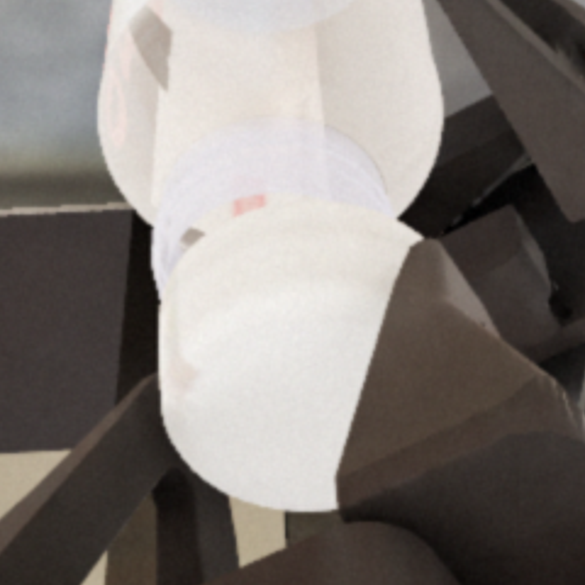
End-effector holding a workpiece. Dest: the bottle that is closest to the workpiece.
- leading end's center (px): [309, 314]
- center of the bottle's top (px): [277, 283]
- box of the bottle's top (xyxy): [158, 187, 396, 369]
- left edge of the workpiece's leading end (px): [160, 321]
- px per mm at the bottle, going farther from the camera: 5.3
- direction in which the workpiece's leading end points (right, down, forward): [-0.06, -0.62, 0.78]
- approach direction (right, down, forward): [-0.07, -0.63, 0.77]
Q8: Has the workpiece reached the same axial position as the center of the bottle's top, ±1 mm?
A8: no
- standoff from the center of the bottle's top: 7.3 mm
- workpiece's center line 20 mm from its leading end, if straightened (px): [316, 416]
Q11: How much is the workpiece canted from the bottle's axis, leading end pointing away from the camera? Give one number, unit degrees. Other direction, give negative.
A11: 1
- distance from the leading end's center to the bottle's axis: 4.4 mm
